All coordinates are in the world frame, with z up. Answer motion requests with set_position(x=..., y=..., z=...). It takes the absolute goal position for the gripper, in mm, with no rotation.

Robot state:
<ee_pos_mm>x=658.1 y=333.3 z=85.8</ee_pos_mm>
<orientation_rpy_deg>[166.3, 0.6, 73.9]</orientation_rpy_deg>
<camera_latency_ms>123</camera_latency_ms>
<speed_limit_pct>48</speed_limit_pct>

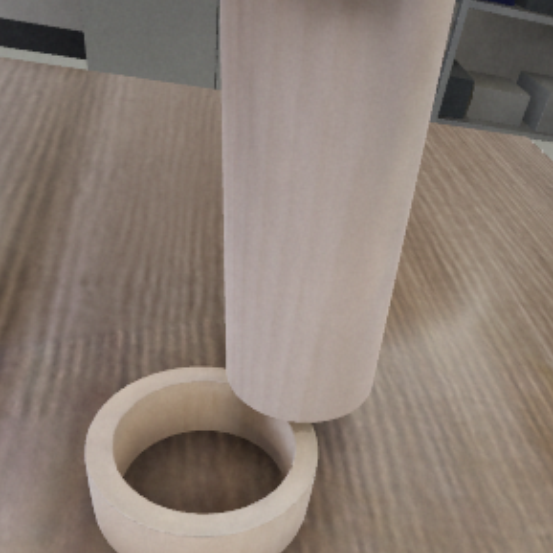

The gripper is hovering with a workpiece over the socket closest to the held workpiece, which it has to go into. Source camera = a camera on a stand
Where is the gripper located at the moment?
x=658.1 y=333.3 z=85.8

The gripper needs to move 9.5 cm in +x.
set_position(x=753.1, y=333.3, z=85.8)

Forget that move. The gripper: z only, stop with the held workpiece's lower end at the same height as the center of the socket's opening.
set_position(x=658.1, y=333.3, z=82.5)
